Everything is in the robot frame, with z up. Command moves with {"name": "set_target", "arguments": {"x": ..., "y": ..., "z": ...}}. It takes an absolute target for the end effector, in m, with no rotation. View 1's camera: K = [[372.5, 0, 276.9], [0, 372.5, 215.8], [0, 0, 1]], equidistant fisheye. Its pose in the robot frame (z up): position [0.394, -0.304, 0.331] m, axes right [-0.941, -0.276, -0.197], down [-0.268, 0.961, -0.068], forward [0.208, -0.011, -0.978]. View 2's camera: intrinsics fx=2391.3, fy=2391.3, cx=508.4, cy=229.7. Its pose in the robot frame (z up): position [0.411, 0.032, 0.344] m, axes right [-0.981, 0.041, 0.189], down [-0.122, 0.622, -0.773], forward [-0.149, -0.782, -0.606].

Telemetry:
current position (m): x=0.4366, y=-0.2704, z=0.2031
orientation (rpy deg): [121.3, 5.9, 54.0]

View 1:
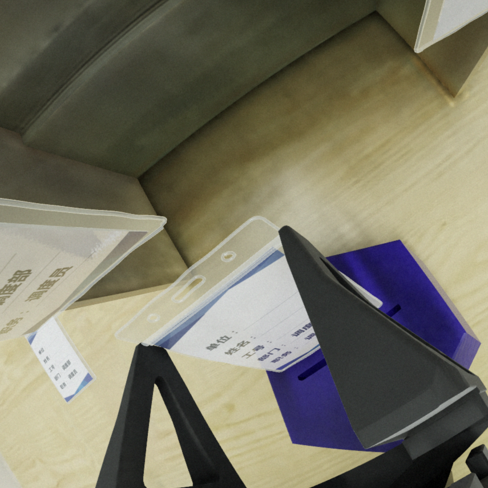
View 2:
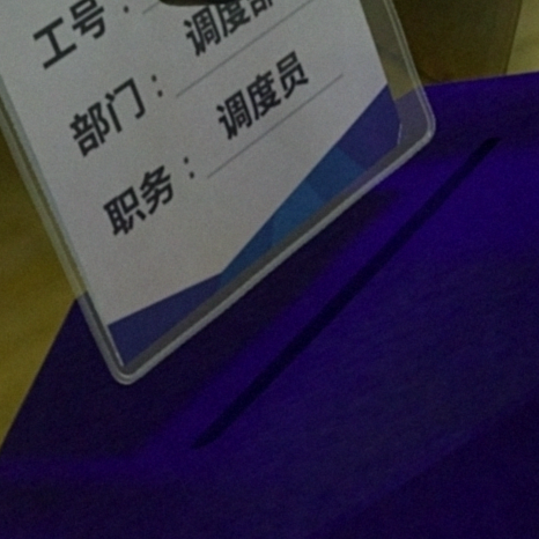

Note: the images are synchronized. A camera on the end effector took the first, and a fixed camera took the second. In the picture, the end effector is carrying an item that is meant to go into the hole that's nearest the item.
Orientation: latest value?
[121.3, 5.9, 54.0]
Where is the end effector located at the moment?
x=0.4366, y=-0.2704, z=0.2031
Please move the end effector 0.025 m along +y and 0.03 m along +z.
{"name": "set_target", "arguments": {"x": 0.4366, "y": -0.2454, "z": 0.2331}}
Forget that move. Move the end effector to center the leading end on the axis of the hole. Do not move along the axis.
{"name": "set_target", "arguments": {"x": 0.4308, "y": -0.2711, "z": 0.2071}}
